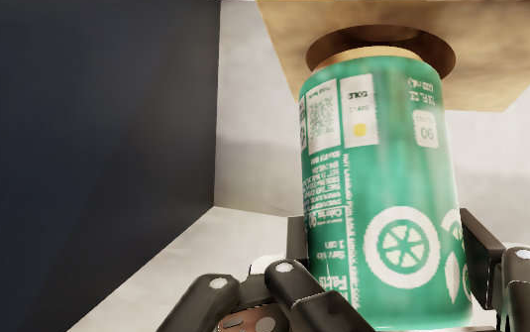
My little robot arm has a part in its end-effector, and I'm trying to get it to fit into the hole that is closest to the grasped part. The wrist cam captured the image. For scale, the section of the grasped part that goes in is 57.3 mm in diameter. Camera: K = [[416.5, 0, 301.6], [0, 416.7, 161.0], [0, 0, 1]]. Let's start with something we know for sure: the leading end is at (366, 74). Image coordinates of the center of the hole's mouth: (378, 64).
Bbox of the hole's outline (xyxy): [306, 24, 455, 93]
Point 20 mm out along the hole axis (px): (375, 109)
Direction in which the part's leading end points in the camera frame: [-0.04, -0.97, 0.26]
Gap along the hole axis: 4.6 mm
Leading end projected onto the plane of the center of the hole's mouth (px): (367, 64)
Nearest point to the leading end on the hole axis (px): (377, 74)
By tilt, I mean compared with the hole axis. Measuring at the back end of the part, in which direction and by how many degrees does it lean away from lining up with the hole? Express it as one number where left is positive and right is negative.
-8.3°
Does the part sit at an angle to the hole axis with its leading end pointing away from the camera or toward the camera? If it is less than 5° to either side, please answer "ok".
ok
